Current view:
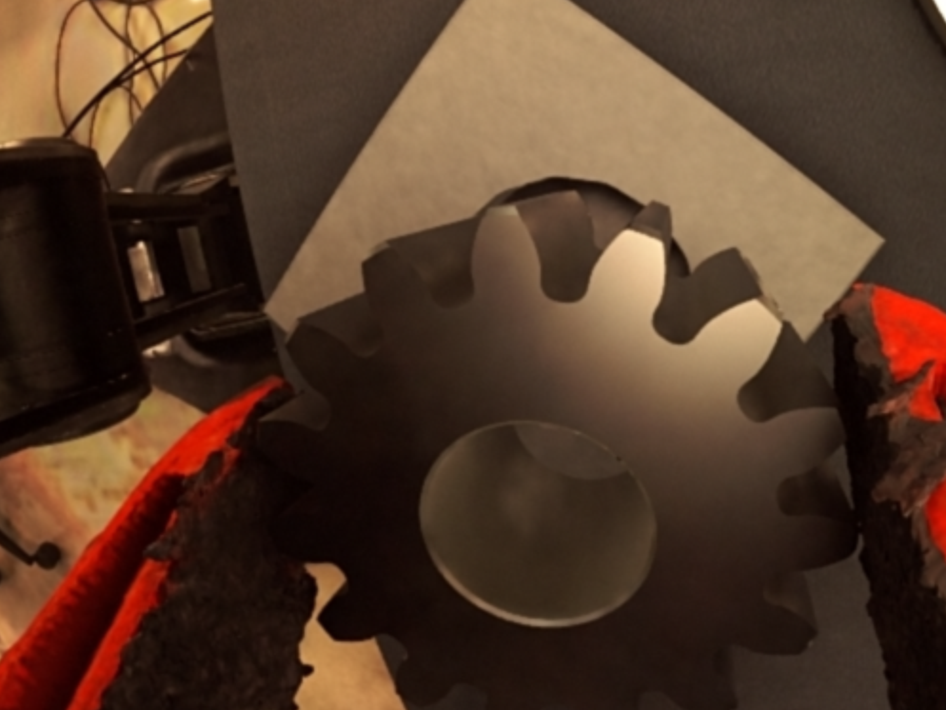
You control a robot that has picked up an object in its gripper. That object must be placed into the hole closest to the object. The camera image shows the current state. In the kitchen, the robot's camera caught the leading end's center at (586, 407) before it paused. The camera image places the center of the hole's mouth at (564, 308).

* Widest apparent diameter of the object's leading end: 422 px
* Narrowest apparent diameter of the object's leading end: 391 px
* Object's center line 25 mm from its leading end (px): (535, 529)
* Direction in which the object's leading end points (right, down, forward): [0.15, -0.05, 0.99]
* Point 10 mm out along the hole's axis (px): (553, 321)
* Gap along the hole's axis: 58.6 mm
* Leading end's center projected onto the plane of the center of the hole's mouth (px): (632, 291)

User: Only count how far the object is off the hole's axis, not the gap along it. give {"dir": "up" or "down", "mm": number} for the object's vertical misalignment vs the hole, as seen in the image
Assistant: {"dir": "up", "mm": 3.4}
